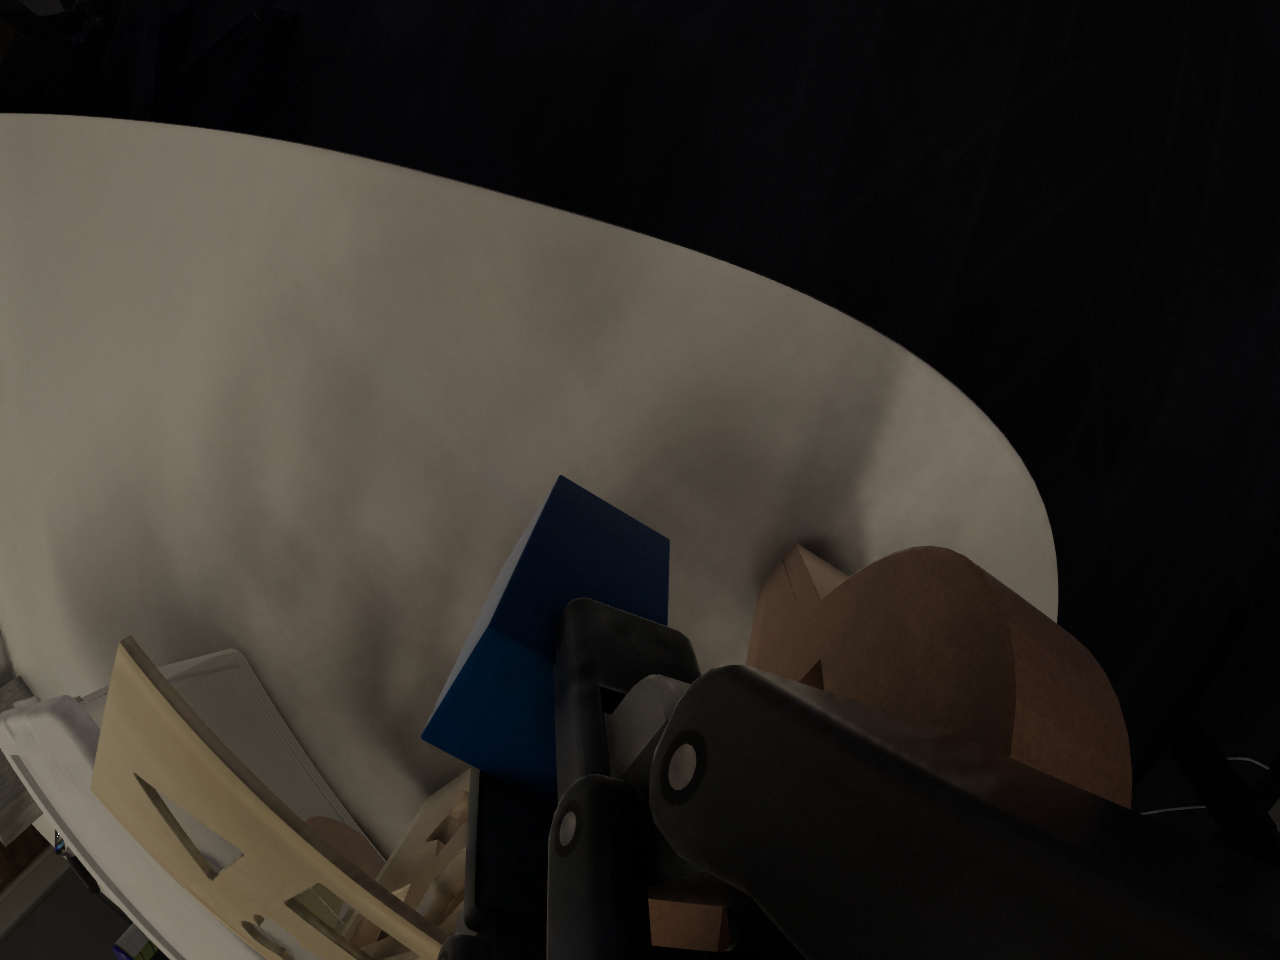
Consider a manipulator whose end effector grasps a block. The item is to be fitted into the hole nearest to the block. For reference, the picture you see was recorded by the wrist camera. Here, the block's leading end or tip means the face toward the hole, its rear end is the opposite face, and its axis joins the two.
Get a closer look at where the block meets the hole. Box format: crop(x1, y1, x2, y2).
crop(340, 400, 900, 960)
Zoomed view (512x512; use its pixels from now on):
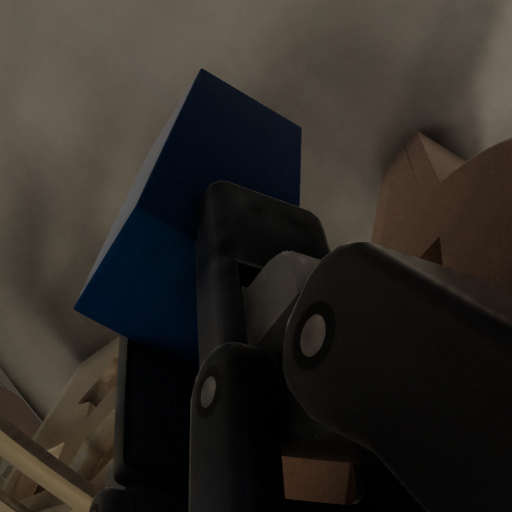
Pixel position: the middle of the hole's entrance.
[400, 362]
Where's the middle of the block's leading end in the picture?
[263, 238]
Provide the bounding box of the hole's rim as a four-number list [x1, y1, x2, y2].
[344, 236, 458, 511]
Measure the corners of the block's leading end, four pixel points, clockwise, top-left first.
[302, 127], [298, 291], [212, 378], [242, 207]
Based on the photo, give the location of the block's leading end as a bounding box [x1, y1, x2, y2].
[212, 127, 302, 378]
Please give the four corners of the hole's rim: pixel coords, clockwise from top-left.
[439, 236], [458, 437], [344, 511], [364, 316]
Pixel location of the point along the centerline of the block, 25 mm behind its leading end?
[161, 182]
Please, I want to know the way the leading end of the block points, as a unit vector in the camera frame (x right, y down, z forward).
[0.84, 0.51, 0.15]
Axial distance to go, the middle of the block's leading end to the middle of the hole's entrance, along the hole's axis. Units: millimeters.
40.1 mm
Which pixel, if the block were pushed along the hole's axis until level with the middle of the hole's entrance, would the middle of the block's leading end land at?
[413, 322]
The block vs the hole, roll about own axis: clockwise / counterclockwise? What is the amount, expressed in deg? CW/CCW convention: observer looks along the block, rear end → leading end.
Counterclockwise, 1°
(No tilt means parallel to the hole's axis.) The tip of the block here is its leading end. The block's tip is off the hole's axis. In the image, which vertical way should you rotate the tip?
Down
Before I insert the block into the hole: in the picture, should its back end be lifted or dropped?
Lifted
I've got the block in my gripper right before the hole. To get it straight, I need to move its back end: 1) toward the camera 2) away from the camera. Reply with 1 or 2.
2
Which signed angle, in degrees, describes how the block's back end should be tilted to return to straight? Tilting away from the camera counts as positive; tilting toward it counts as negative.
+8°
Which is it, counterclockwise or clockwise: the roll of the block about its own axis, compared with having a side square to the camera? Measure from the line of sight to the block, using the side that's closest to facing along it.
Clockwise
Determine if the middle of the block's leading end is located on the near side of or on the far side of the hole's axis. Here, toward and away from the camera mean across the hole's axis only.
Far side
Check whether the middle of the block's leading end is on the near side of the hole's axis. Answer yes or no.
No
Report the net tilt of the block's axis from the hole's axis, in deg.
9°
